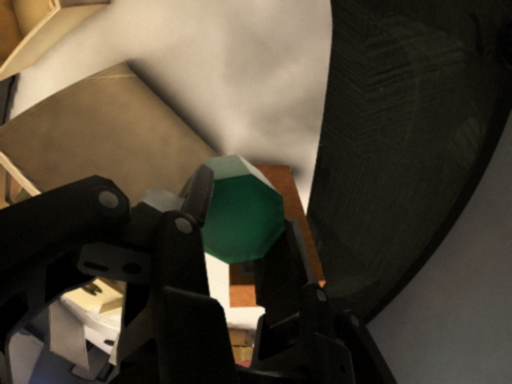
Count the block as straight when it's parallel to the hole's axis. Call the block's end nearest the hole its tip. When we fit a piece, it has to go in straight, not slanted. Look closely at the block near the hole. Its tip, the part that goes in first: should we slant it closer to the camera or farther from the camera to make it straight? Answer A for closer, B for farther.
B
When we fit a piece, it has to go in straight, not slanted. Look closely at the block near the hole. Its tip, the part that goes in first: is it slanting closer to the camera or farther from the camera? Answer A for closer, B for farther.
A
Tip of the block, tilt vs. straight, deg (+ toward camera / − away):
17°
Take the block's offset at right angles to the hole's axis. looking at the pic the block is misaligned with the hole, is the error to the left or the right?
to the left
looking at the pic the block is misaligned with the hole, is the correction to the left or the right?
to the right
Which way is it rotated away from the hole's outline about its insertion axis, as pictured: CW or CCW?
CCW
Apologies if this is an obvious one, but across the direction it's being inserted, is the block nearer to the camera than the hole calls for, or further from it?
nearer
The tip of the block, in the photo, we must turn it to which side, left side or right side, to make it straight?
left
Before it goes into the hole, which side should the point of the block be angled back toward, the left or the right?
It should be angled back toward the left.
